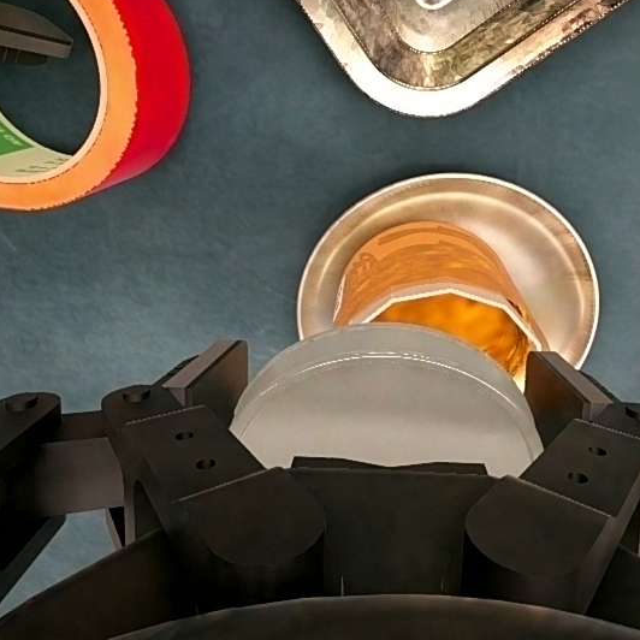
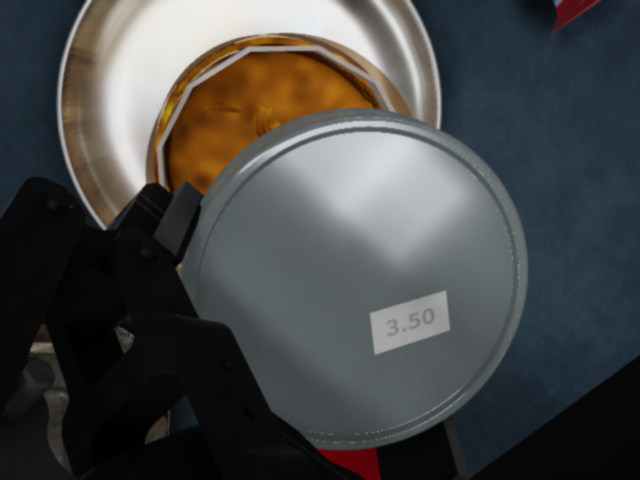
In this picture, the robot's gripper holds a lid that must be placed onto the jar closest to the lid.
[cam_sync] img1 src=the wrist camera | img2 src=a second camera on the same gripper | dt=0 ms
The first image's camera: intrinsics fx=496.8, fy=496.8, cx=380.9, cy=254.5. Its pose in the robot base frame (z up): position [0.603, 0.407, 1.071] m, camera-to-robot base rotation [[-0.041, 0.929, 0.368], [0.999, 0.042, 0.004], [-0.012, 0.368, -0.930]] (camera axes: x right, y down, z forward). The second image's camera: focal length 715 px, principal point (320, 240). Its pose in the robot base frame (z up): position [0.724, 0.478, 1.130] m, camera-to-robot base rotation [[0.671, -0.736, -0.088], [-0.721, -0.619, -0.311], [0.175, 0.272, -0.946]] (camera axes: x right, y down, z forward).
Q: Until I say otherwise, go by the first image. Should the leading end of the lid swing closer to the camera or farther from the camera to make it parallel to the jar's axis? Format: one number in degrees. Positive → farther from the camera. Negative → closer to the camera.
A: 1
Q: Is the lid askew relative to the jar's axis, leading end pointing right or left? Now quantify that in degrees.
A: 0°
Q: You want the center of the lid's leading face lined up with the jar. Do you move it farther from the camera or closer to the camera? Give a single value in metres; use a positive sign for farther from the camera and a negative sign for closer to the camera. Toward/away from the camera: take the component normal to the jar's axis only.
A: 0.009
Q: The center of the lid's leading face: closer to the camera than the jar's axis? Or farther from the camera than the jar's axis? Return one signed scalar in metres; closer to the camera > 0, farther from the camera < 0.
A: 0.009
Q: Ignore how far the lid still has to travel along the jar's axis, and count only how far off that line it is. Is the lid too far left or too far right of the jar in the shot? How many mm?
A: Left, 19 mm
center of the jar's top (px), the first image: (438, 385)
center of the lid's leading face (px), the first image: (382, 454)
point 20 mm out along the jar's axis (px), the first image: (444, 423)
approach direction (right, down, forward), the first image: [0.01, -0.37, 0.93]
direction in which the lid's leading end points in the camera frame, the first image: [0.01, -0.38, 0.93]
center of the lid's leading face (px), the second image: (351, 276)
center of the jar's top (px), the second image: (287, 177)
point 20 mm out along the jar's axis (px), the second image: (297, 191)
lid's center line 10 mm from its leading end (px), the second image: (360, 289)
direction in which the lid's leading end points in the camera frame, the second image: [-0.18, -0.26, 0.95]
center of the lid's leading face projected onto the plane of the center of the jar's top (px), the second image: (322, 234)
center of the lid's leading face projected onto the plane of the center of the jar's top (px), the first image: (383, 369)
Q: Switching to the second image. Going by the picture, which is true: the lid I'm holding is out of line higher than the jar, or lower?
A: lower
